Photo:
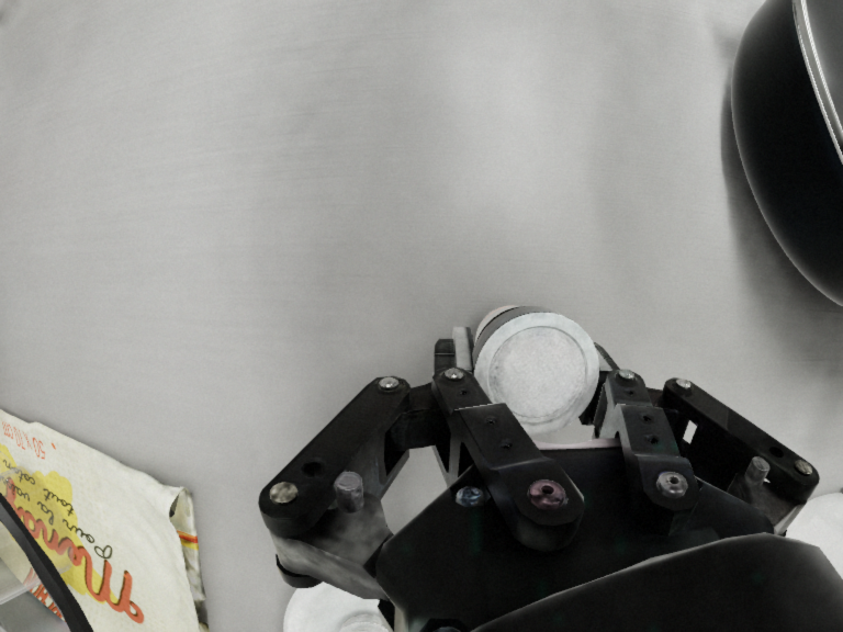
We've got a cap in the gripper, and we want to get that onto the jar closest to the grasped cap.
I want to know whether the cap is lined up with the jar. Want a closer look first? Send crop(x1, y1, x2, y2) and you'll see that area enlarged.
crop(440, 230, 630, 420)
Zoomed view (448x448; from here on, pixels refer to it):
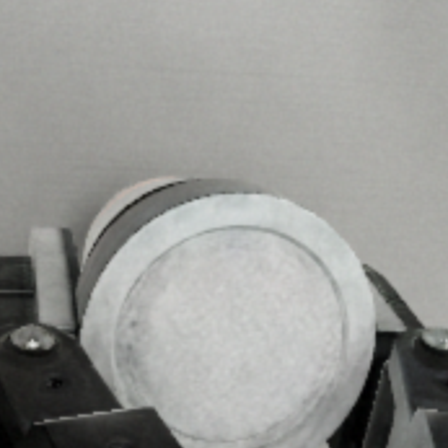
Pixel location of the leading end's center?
(211, 319)
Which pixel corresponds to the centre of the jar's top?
(202, 305)
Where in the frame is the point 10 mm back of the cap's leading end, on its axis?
(228, 340)
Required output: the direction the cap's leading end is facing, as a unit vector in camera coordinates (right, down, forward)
[0.02, -0.17, 0.98]
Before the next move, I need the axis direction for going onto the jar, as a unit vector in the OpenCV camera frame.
[0.14, -0.03, 0.99]
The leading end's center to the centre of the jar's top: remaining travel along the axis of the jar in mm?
Unclear when looking along the axis: about 6 to 24 mm. A look from the side would settle it.
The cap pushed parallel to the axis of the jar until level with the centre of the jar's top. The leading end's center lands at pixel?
(199, 303)
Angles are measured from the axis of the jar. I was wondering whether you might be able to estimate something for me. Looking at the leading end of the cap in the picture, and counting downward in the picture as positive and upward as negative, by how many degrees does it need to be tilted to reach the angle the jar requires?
+8°
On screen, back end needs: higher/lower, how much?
Higher, 8°
